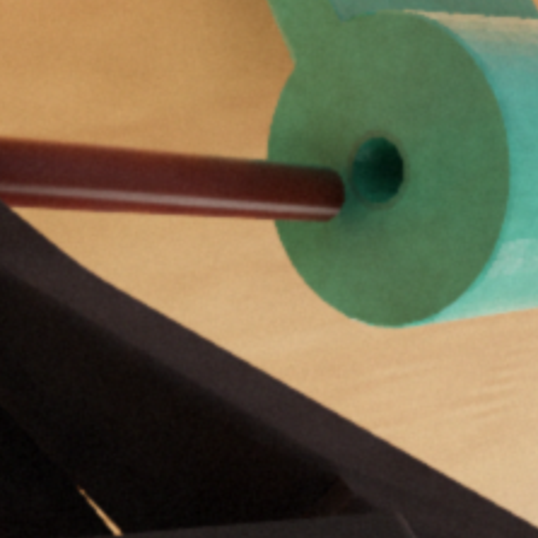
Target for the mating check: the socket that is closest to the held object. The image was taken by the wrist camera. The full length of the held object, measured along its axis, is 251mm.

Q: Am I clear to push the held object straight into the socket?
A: Not yet. Swing the held object's back end 5° down in the image and 4° away from the camera, pivoting on its leading end. Move the held object 2.4 mm up in the image and 6.8 mm towards the camera. Then guide it straight in.

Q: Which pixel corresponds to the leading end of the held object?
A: (322, 194)

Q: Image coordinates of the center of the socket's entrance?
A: (377, 170)

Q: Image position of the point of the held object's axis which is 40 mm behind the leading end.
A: (57, 175)

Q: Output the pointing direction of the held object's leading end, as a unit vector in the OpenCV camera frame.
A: [0.73, 0.03, 0.69]

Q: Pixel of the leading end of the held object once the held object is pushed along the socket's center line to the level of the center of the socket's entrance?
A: (333, 193)

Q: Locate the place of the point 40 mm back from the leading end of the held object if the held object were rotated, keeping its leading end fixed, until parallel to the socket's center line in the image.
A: (39, 209)

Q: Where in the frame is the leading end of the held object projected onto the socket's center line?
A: (366, 170)
